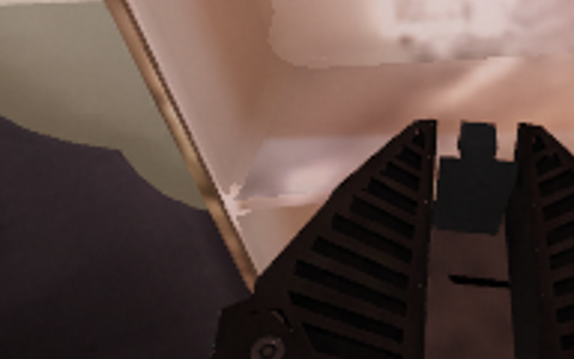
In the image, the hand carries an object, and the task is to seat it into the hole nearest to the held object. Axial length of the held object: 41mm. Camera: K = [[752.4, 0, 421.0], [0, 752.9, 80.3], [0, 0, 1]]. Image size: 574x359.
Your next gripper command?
Swing the object's tail end 10° away from the viewer, pivoting on its leading end. Shift the object 5.0 mm to the right and 4.1 mm away from the viewer. Then guide it straight in.
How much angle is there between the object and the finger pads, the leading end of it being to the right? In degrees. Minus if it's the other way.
-1
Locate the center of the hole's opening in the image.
[479, 282]
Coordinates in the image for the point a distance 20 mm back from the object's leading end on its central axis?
[472, 188]
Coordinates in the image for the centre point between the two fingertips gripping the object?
[473, 175]
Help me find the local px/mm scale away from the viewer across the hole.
3.7
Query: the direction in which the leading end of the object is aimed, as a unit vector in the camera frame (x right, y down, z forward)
[-0.03, 0.59, 0.81]
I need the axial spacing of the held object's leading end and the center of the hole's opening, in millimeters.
24.4 mm
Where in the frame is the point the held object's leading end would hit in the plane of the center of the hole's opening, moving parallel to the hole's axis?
[456, 293]
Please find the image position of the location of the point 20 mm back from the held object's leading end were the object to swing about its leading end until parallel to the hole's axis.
[472, 172]
